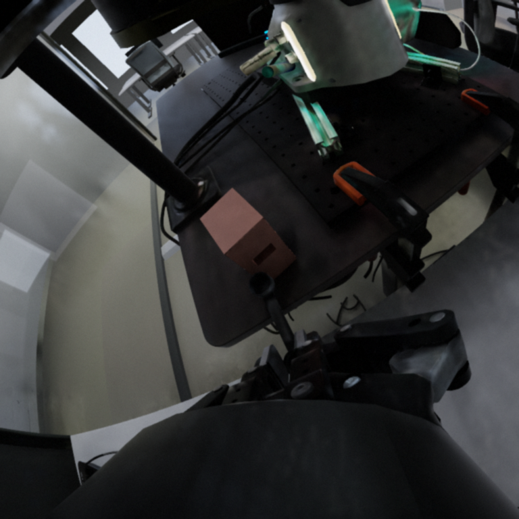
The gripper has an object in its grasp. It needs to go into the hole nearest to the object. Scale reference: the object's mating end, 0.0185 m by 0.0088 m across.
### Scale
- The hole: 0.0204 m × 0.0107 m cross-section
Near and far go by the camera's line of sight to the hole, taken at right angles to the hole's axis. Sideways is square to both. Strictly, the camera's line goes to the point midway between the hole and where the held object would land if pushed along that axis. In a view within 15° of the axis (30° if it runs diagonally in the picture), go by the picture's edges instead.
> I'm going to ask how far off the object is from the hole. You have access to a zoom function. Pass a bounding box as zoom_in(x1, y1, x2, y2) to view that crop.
zoom_in(170, 210, 320, 360)
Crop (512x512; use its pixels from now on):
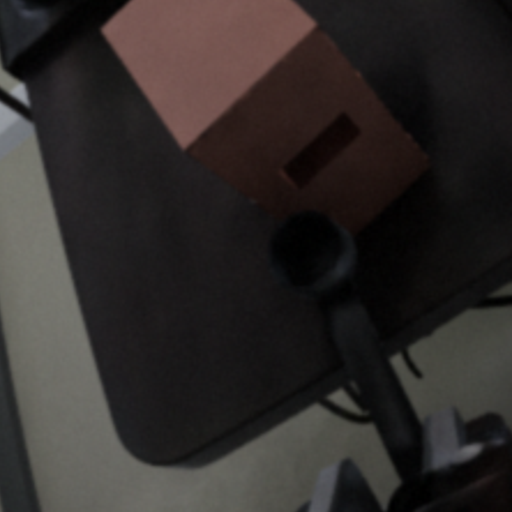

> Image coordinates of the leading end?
(295, 222)

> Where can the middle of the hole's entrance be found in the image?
(321, 151)

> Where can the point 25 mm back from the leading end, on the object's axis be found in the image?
(339, 313)

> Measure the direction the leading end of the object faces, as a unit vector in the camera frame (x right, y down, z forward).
[-0.38, -0.75, 0.54]

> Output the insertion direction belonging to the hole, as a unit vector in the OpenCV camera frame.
[-0.51, -0.61, 0.60]

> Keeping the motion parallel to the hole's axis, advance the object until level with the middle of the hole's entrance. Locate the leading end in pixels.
(278, 200)

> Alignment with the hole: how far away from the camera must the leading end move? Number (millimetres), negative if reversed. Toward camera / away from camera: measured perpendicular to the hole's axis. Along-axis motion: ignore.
-4.1

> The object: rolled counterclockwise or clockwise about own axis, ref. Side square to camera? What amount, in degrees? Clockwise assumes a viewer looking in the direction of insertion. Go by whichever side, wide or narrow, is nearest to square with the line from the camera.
counterclockwise, 16.7°

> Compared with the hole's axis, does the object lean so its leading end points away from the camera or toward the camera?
toward

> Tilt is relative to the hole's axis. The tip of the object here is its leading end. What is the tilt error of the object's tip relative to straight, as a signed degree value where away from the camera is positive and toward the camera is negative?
-4.1°

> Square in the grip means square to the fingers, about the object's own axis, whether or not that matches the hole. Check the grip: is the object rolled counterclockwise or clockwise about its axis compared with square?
counterclockwise

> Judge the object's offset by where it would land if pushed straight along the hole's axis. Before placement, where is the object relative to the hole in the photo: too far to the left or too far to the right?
It's too far to the left.

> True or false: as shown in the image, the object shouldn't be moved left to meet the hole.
True
